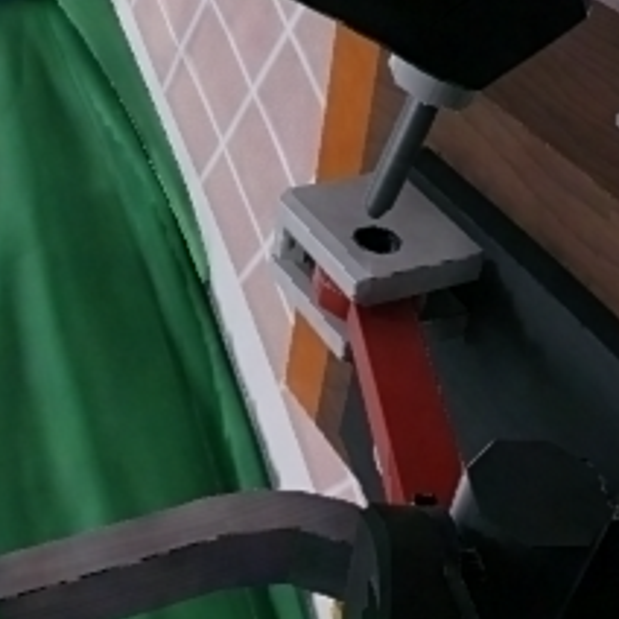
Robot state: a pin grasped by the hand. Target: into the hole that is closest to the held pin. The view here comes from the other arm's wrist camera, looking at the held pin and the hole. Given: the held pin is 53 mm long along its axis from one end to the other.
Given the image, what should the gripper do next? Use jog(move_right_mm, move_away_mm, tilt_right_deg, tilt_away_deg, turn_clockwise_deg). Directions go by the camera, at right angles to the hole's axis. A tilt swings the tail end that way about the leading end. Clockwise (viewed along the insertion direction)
jog(1.6, 1.7, -12, 5, 0)
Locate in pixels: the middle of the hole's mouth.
[377, 240]
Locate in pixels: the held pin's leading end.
[371, 214]
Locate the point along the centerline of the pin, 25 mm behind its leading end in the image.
[429, 89]
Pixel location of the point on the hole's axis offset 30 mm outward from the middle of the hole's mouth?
[407, 74]
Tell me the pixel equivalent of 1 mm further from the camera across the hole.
3.3
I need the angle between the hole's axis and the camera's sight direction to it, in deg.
57°
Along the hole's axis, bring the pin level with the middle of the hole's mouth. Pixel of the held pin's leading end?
[366, 243]
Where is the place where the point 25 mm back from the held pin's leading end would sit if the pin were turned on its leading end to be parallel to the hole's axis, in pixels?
[396, 73]
